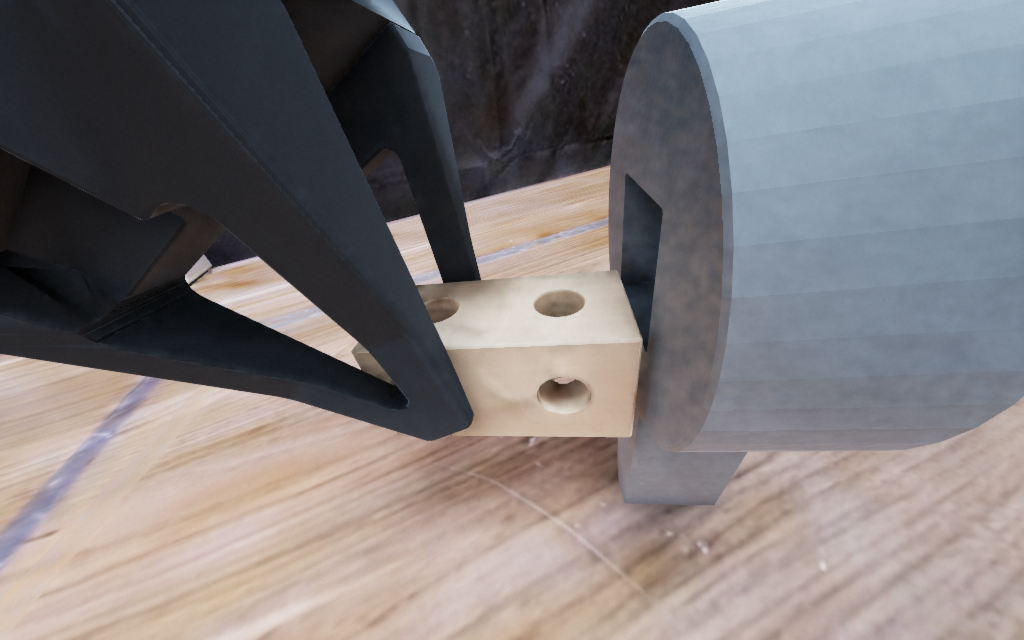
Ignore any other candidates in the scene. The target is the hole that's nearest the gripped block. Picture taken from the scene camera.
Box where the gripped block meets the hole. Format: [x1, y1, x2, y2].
[330, 70, 840, 580]
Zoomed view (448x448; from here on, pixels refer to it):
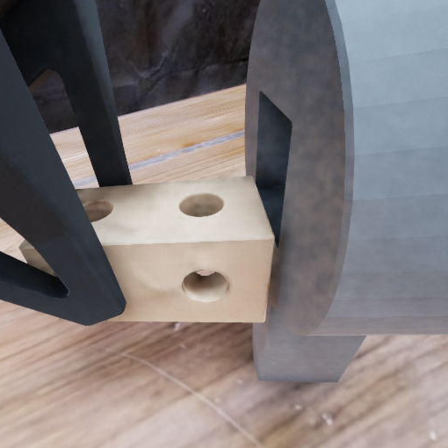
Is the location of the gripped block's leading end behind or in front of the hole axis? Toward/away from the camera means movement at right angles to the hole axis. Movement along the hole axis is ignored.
behind
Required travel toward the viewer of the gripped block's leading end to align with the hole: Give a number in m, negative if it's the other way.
+0.0046
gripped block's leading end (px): (258, 245)
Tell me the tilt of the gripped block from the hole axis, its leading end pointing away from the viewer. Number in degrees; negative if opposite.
0
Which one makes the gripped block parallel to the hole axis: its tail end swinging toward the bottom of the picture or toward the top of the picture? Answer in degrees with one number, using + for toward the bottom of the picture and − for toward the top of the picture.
+1
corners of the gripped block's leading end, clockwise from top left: (253, 174), (275, 236), (265, 324), (249, 251)
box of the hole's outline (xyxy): [255, 89, 292, 249]
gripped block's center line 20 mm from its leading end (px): (188, 248)
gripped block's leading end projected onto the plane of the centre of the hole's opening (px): (270, 245)
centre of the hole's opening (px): (268, 165)
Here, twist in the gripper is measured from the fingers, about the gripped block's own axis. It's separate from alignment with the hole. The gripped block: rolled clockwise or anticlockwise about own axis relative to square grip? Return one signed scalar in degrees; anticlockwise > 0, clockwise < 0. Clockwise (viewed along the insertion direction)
-1
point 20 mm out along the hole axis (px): (192, 173)
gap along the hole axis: 0.0030 m
